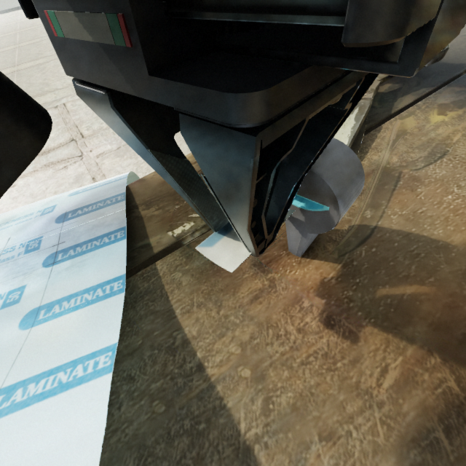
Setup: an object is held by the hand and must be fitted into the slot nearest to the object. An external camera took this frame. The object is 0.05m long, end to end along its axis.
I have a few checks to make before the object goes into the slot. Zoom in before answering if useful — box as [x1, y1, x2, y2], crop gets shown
[160, 140, 350, 330]
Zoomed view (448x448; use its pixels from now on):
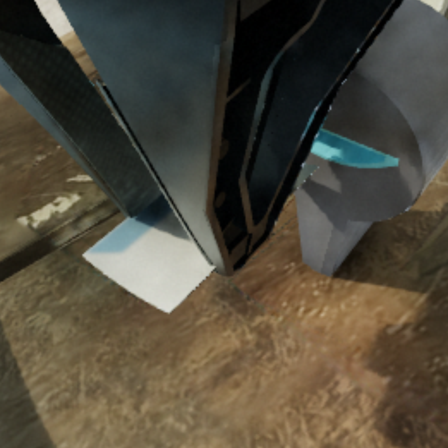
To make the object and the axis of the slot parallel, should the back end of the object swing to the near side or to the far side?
far side
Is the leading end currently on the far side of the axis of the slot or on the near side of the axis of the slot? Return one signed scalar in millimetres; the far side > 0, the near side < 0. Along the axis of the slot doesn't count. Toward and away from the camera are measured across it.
7.4
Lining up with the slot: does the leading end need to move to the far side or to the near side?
near side
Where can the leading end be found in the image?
[275, 150]
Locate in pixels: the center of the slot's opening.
[324, 144]
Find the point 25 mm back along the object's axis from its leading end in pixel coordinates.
[207, 211]
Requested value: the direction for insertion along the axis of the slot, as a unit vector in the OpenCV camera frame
[0.63, -0.64, 0.44]
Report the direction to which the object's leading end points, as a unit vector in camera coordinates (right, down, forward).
[0.65, -0.56, 0.51]
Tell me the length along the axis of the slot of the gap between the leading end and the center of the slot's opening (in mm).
4.6
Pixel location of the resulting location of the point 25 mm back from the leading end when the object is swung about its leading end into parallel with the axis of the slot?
[208, 220]
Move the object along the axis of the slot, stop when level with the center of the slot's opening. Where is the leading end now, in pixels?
[286, 138]
